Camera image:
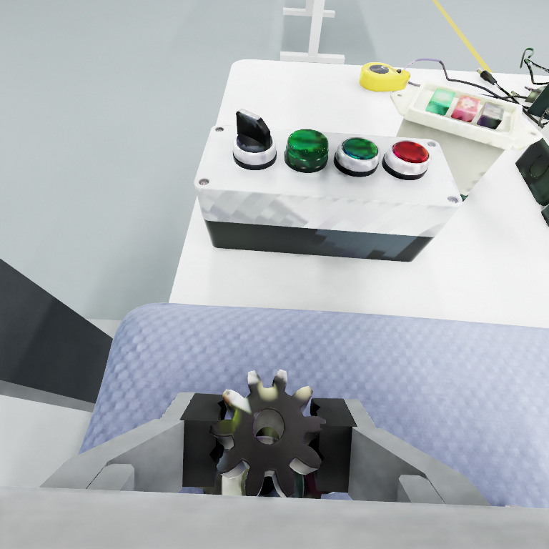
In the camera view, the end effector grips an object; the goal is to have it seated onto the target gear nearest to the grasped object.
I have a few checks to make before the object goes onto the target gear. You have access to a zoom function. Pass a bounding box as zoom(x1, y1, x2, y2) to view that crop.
zoom(120, 229, 440, 549)
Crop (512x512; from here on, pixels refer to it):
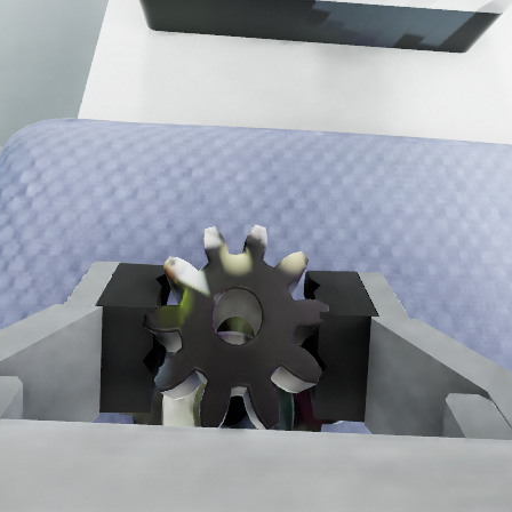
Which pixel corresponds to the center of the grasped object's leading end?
(235, 338)
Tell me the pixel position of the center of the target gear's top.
(228, 408)
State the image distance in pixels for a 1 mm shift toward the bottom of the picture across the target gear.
6.1
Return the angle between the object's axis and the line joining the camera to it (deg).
8 deg
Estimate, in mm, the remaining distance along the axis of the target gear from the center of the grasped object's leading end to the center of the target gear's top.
Can't tell exactly when looking along the axis: about 4 to 17 mm. A look from the side would settle it.
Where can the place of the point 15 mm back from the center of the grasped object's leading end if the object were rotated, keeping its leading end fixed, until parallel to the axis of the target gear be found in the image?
(236, 337)
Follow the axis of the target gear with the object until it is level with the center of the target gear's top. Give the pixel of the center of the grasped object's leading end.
(234, 339)
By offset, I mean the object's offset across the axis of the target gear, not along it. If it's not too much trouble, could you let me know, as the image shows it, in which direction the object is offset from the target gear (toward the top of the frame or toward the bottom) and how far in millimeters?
Toward the top of the frame, 12.2 mm
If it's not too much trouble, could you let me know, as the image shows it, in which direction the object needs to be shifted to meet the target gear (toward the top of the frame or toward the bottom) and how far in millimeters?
Toward the bottom of the frame, 12.2 mm
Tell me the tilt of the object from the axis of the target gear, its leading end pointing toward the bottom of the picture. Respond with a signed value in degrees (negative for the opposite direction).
7
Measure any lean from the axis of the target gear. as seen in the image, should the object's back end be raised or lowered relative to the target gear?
it should be lowered.
